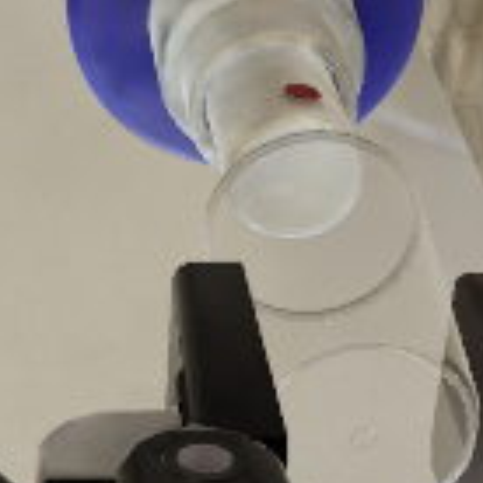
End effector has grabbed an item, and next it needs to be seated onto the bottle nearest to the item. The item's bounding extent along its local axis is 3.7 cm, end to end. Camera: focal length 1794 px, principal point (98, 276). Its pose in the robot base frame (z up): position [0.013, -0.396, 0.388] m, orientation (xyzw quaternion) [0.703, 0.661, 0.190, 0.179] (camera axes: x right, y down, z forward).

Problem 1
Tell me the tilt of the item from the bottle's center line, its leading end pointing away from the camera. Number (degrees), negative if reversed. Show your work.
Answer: Leading end at (312, 226)
30 mm back along its center line: (352, 393)
If it were straight, that would be at (356, 384)
The difference has a component of 7.8 px further from the camera
At about 9.0 px/mm, that's 7.8 / 9.0 = 0.9 mm
Its back end leans asin(0.9 / 30) = 2° that way, so its leading end points nearer to the camera
So: -2

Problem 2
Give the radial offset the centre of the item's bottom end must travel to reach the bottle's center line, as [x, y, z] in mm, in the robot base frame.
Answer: [3.8, 0.6, 0.0]

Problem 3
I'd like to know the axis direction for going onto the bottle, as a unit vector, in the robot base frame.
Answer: [0.00, 0.00, -1.00]

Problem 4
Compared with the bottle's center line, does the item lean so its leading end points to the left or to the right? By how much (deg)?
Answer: Right, 1°

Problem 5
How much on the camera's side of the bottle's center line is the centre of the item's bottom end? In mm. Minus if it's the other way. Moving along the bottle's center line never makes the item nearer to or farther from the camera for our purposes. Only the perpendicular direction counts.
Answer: +3.8

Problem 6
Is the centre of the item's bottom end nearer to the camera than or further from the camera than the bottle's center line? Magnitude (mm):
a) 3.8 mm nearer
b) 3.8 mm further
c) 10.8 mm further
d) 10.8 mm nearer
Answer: a

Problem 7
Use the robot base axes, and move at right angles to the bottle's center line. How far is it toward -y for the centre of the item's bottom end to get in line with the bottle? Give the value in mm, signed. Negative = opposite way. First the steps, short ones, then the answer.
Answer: Move to the right ≈ -0.4 mm, along [-0.24, 0.97, 0.00]
Move further from the camera ≈ 3.8 mm, along [0.97, 0.24, 0.00]
y: -0.4 × 0.97 + 3.8 × 0.24 = 0.5 mm
So: -0.5

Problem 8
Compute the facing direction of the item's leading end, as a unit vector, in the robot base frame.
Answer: [-0.03, 0.01, -1.00]

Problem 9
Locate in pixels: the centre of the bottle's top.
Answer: (296, 180)

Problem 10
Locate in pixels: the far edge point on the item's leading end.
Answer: (336, 313)

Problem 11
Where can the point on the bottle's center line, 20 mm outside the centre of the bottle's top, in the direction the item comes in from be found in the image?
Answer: (320, 267)

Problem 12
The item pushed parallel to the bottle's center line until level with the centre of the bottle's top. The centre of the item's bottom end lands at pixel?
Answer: (291, 151)

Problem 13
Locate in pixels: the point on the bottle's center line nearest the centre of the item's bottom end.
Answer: (317, 257)

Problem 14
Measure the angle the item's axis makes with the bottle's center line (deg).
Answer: 2°
